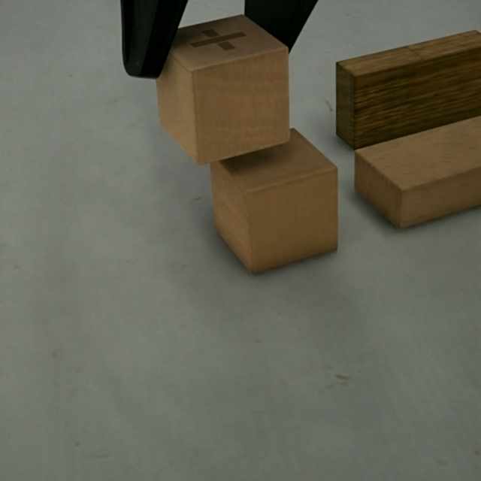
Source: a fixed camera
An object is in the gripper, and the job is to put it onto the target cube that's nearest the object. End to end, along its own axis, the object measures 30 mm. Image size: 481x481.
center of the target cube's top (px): [271, 157]
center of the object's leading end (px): [223, 133]
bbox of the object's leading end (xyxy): [159, 103, 291, 167]
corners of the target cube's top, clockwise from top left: [207, 148], [294, 125], [339, 166], [246, 191]
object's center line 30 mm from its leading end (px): [218, 39]
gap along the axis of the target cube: 9 mm
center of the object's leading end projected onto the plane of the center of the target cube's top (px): [225, 159]
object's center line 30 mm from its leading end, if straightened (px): [217, 39]
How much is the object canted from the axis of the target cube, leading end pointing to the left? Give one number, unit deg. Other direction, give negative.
1
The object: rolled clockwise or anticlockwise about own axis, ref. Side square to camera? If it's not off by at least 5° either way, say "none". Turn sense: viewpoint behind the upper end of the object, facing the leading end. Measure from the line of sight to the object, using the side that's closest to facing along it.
anticlockwise
